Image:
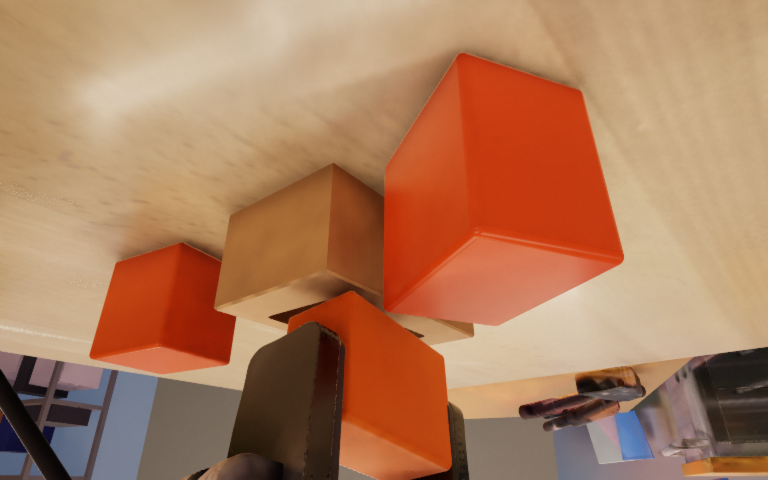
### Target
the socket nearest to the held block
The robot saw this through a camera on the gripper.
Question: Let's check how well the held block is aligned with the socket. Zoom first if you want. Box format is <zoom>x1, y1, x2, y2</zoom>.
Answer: <zoom>230, 130, 580, 480</zoom>
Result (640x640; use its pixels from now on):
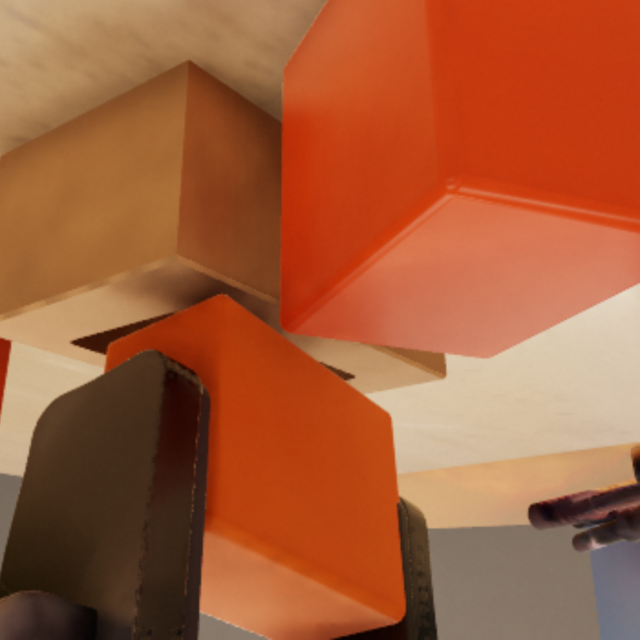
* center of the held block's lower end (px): (258, 378)
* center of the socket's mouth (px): (222, 361)
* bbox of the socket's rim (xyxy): [65, 307, 361, 400]
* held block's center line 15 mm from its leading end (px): (255, 488)
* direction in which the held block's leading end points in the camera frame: [0.01, -0.74, 0.67]
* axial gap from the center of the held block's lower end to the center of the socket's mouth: 7.6 mm
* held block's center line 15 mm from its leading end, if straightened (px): (256, 497)
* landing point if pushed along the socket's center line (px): (259, 323)
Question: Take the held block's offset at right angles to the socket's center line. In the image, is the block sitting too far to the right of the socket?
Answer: Yes
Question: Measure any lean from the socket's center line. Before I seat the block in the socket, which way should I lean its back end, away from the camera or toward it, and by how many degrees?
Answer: Away from the camera, by 15 degrees.
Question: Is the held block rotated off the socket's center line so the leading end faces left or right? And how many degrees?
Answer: 1° right
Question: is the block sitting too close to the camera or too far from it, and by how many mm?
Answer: too close to the camera, 17.8 mm
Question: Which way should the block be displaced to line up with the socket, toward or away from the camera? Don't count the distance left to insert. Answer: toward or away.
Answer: away
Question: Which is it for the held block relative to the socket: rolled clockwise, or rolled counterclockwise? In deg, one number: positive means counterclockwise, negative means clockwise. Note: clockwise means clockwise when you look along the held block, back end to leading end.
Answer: 0
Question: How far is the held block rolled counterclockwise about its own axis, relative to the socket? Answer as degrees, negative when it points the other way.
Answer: 0
